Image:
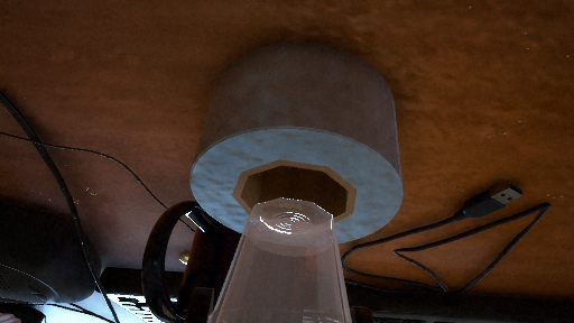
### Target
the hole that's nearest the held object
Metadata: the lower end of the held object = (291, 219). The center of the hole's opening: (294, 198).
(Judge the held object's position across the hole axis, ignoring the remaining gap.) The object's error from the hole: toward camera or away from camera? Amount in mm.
Toward camera, 11.8 mm.

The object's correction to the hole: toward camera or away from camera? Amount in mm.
Away from camera, 11.8 mm.

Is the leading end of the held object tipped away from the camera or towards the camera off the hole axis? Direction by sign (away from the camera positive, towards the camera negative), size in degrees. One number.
-2.1

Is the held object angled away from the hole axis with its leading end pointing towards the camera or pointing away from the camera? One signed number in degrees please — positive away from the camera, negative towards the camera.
-2.1
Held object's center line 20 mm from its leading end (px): (286, 268)
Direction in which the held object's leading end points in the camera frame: [0.09, -0.81, 0.58]

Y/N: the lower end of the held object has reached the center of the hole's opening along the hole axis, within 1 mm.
No
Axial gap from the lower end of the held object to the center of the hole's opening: 17.0 mm
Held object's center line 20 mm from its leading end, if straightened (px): (286, 267)
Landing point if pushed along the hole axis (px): (294, 183)
